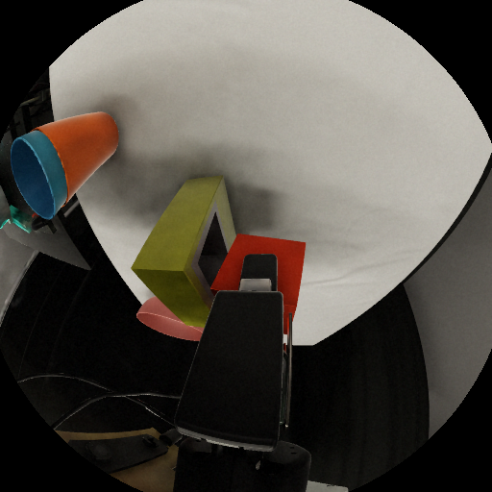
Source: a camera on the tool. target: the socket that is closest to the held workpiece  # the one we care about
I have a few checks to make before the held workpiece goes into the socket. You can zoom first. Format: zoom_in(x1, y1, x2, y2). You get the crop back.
zoom_in(150, 150, 360, 360)
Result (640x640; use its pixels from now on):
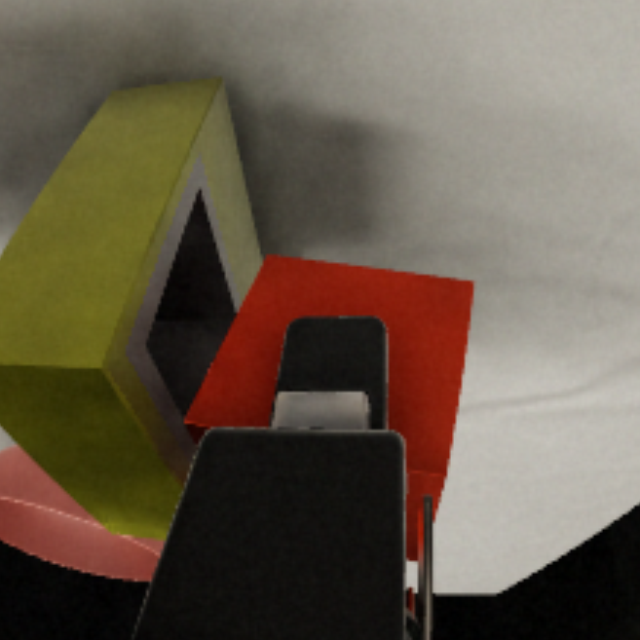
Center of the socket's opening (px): (203, 329)
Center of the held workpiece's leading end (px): (248, 393)
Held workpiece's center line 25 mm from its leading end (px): (339, 411)
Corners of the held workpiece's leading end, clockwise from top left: (266, 253), (290, 375), (233, 520), (182, 421)
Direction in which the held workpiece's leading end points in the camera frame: [-0.95, -0.14, 0.29]
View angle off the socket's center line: 72.1°
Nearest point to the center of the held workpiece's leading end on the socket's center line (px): (245, 329)
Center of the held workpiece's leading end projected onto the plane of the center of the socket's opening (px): (207, 393)

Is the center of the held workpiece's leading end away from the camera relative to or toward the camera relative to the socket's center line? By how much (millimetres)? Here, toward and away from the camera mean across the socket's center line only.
Can't tell exactly from this view: somewhere between 2.0 mm toward and 9.0 mm away. A closer look or another angle would help.

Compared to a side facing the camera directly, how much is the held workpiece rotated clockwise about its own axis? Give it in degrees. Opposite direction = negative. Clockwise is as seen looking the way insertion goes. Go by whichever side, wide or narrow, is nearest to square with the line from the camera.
31.4

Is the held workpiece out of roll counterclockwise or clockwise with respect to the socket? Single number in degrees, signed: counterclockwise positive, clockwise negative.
-1.5

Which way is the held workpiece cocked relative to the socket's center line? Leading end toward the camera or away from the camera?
Away

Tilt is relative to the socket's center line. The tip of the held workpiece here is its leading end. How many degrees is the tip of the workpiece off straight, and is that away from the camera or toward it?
7.3°, away from the camera

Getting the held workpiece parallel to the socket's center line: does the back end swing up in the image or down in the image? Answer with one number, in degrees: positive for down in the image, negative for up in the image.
-10.0

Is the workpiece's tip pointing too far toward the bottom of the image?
No
